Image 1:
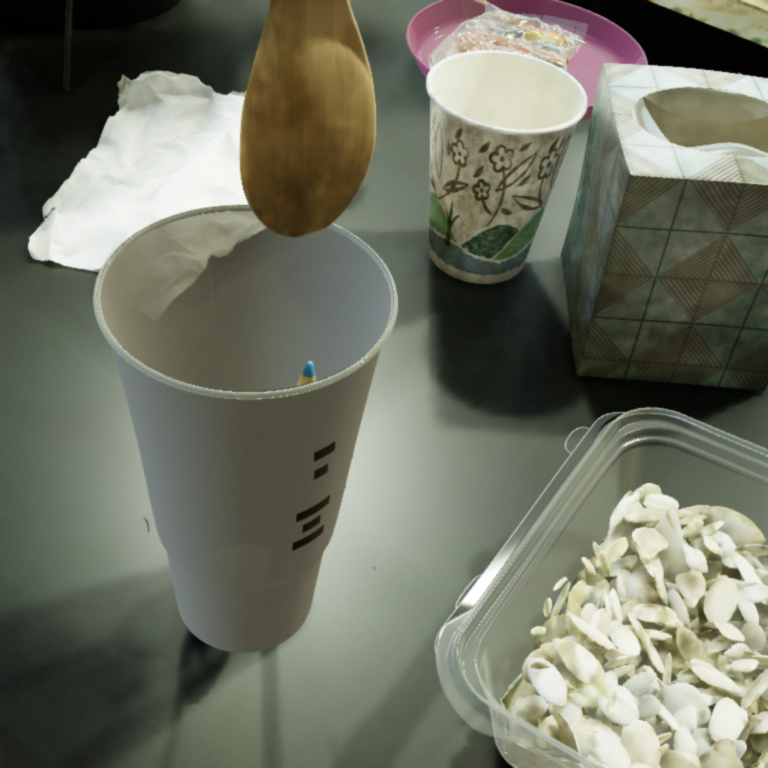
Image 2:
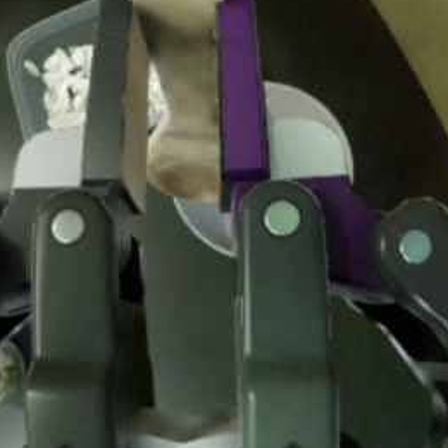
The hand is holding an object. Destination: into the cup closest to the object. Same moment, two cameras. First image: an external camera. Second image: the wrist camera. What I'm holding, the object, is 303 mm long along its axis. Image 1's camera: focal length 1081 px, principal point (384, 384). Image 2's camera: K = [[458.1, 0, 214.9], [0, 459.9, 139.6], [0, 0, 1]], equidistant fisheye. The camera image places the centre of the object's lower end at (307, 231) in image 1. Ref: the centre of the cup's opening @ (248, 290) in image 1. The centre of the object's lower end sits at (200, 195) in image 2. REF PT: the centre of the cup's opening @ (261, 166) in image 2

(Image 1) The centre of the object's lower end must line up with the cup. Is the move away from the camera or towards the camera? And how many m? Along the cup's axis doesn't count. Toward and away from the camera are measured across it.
Towards, 0.030 m
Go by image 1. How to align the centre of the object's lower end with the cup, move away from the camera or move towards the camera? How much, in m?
Towards, 0.030 m
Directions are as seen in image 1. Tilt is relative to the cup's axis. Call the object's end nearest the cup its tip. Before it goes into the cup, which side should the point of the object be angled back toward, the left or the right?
It should be angled back toward the left.
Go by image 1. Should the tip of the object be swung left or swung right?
It should be swung left.
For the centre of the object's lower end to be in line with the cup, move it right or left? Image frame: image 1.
Left
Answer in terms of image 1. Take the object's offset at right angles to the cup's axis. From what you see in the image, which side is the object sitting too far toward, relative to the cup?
The right
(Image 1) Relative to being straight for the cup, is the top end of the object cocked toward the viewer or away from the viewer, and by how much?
Toward the viewer, 2°
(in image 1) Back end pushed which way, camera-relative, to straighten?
Away from the camera.
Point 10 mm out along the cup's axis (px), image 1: (248, 265)
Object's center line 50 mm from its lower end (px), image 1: (303, 103)
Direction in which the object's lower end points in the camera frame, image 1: [-0.03, 0.70, 0.71]
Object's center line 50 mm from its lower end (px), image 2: (196, 172)
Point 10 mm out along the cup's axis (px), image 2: (262, 161)
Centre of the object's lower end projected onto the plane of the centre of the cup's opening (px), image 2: (200, 196)
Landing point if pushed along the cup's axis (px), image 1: (306, 238)
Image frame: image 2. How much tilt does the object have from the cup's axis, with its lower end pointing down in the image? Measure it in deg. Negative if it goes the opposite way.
-1
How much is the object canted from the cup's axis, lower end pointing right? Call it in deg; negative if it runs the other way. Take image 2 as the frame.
-4
